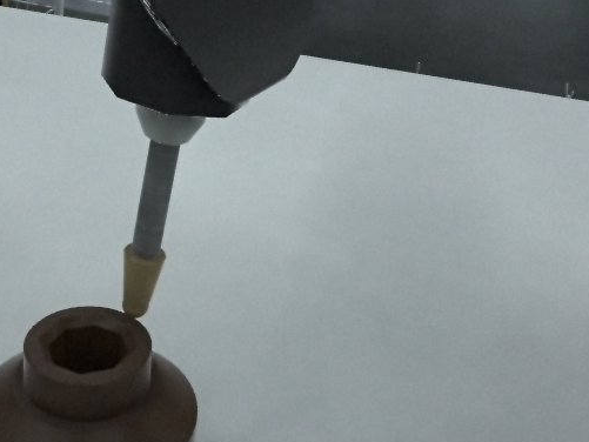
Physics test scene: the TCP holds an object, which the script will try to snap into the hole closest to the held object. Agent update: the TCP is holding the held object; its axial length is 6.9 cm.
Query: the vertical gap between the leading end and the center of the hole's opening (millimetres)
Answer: 1.5 mm
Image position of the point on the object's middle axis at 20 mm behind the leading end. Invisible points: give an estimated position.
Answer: [151, 218]
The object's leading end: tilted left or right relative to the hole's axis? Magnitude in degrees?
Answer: Left, 6.2°
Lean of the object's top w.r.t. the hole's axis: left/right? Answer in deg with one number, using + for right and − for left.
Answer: +6.2
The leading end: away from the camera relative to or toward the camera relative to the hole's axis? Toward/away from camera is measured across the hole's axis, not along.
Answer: Away
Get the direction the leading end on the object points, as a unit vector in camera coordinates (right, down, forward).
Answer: [-0.19, 0.89, 0.40]
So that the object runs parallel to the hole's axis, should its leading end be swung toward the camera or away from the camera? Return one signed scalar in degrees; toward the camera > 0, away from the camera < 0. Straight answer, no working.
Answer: -0.5
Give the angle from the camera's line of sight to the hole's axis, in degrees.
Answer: 52.7°
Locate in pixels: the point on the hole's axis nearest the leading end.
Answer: [88, 335]
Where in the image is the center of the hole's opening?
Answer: [88, 342]
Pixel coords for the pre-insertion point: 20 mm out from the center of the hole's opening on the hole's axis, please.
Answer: [91, 242]
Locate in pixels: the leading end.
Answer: [133, 315]
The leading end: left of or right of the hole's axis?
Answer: Right
